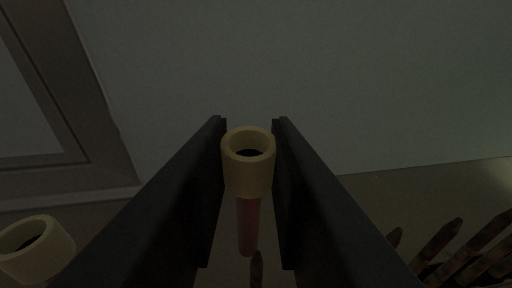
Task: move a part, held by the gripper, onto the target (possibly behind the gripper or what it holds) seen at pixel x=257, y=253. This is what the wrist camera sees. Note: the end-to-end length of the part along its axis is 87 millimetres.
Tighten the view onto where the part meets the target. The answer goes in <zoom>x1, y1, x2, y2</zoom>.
<zoom>200, 188, 300, 288</zoom>
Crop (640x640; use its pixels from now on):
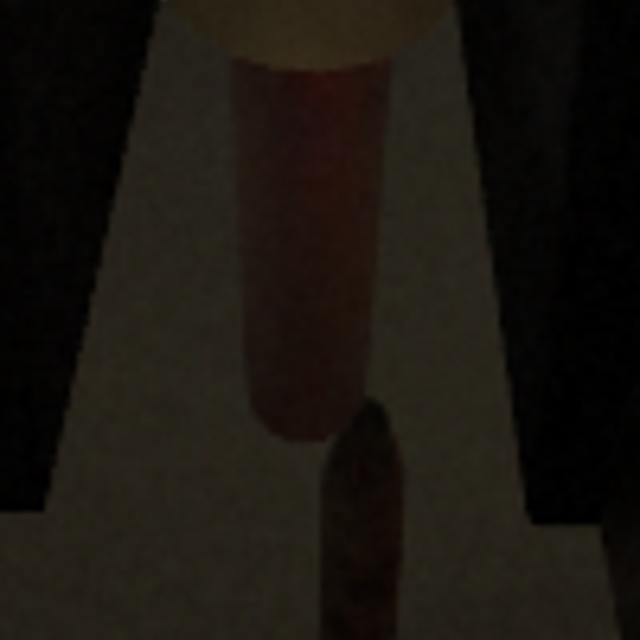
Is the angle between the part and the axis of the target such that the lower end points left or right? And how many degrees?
1° left
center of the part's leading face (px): [306, 379]
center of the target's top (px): [366, 417]
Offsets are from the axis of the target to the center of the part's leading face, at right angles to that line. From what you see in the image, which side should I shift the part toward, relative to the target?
The right
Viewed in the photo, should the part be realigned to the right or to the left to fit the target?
Right
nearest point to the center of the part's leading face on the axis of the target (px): [366, 414]
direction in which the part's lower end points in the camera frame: [-0.03, 0.77, 0.63]
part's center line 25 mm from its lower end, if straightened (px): [306, 226]
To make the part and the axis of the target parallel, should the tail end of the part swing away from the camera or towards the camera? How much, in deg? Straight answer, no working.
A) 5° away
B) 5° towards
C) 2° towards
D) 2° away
A
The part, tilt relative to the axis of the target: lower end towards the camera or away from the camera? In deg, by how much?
5° away
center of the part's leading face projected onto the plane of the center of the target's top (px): [306, 382]
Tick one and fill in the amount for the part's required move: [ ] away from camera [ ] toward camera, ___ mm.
Toward camera, 3 mm
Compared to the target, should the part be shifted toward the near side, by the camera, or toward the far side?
Toward the near side, 3 mm.
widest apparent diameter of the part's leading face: 125 px
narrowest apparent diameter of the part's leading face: 119 px
